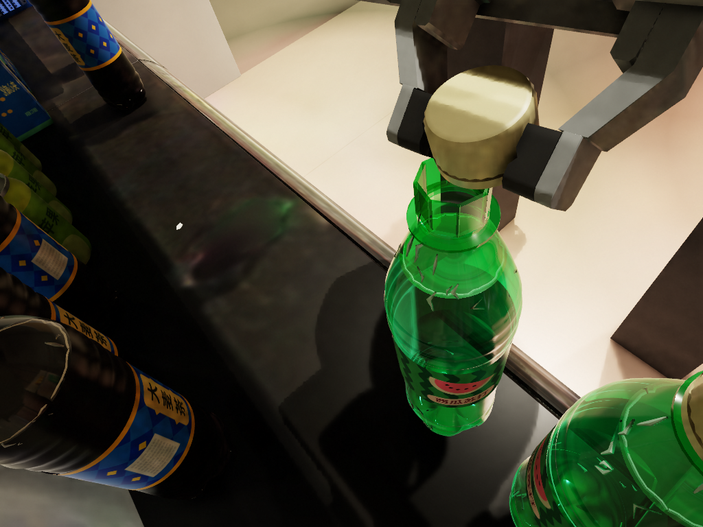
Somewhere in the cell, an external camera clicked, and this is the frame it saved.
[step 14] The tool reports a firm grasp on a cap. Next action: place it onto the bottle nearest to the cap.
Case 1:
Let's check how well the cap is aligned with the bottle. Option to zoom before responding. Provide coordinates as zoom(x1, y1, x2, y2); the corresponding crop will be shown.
zoom(340, 0, 580, 240)
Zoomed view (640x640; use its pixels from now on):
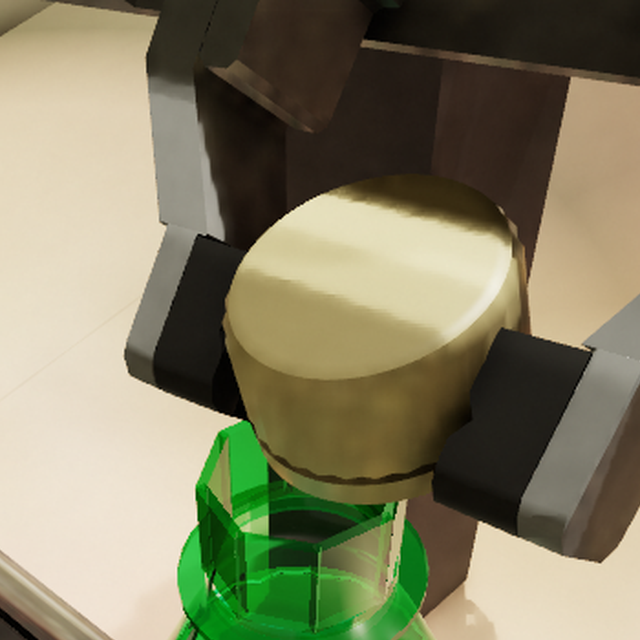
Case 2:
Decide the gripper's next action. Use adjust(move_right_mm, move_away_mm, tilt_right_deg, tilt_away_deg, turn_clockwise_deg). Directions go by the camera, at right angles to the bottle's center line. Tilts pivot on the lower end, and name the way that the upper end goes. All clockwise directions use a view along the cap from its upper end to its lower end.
adjust(-9.1, -4.9, 11, 6, 0)
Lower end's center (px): (387, 396)
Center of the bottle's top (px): (303, 473)
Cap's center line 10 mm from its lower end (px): (375, 333)
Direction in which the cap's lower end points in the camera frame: [0.38, 0.46, 0.80]
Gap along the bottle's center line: 7.4 mm
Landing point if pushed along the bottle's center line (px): (383, 444)
